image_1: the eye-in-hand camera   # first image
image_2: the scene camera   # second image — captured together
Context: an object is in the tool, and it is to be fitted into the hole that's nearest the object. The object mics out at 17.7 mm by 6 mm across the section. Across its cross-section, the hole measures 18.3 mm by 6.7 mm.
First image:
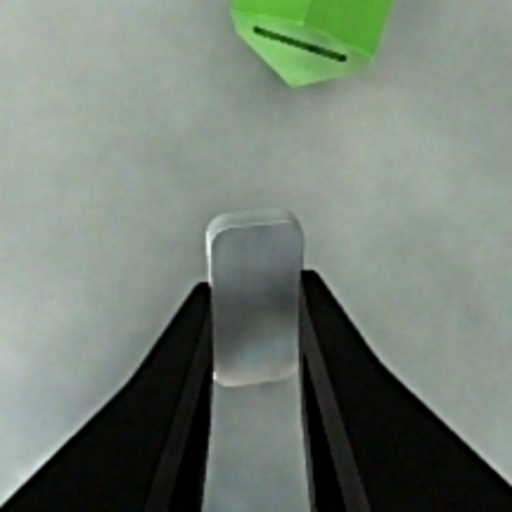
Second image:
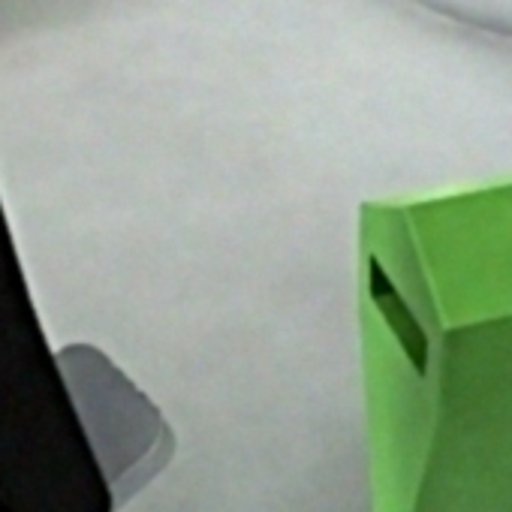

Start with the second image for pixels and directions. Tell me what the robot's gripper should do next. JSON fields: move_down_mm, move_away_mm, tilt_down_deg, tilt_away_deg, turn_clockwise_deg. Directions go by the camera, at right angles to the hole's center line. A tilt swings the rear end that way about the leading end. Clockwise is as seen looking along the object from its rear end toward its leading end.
{"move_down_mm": -1.4, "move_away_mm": 1.8, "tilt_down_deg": -28, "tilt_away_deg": -3, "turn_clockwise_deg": -16}
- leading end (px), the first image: (255, 216)
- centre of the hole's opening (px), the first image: (299, 44)
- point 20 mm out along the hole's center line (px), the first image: (265, 145)
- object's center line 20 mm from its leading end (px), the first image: (255, 307)
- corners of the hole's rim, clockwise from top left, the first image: (252, 25), (348, 56), (343, 62), (254, 33)
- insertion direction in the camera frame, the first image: [0.32, -0.95, 0.06]
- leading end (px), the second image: (136, 387)
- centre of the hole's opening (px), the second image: (396, 315)
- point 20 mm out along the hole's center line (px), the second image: (240, 350)
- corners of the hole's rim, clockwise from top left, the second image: (370, 250), (428, 338), (424, 382), (369, 294)
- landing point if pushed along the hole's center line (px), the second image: (404, 325)
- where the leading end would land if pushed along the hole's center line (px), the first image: (310, 48)
